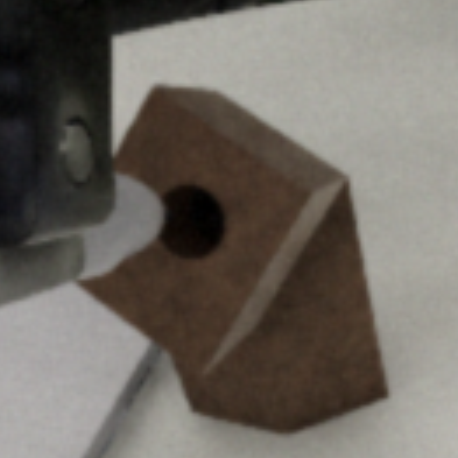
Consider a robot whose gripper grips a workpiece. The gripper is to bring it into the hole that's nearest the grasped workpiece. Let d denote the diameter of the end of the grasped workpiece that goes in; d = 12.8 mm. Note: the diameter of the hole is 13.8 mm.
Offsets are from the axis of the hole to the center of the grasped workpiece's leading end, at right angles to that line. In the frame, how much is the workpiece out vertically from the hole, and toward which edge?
3.0 mm, toward the top edge
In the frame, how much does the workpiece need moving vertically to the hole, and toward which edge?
3.0 mm, toward the bottom edge
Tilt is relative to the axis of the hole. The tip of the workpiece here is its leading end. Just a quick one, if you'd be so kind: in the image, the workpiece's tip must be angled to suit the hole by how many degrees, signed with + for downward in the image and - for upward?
-5°
